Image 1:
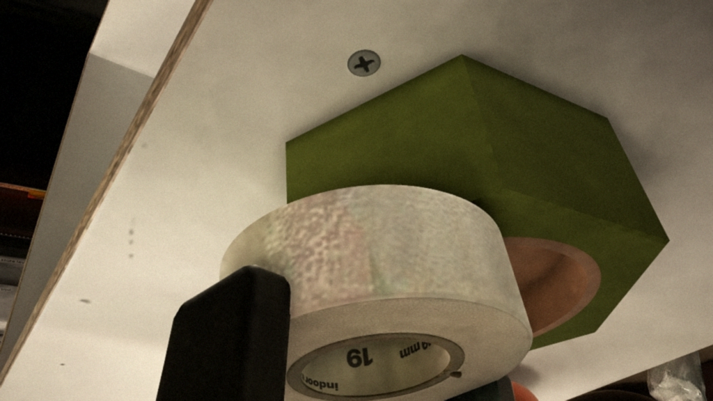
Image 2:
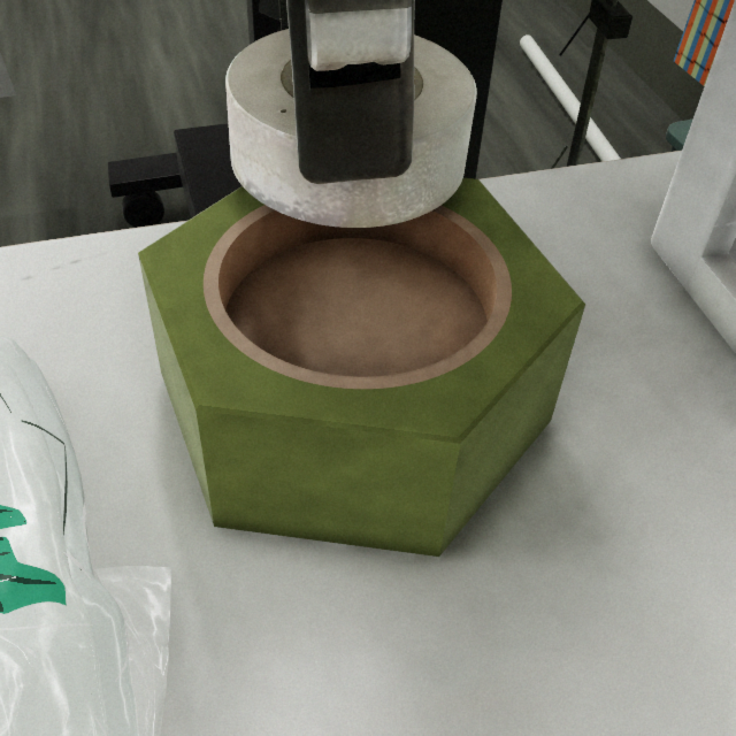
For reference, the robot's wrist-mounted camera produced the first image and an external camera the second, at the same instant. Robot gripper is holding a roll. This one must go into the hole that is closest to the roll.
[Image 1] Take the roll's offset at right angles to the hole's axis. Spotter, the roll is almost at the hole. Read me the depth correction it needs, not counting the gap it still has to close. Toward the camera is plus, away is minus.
-32 mm
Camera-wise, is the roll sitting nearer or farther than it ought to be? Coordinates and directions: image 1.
nearer
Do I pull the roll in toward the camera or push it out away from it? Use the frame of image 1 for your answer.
Push it out away from the camera, 32 mm.
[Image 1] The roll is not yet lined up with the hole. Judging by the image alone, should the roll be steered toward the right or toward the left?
Toward the right
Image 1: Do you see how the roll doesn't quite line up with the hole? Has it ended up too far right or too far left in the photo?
It's ended up too far left.
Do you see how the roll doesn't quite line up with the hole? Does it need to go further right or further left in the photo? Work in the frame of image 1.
It needs to go further right.
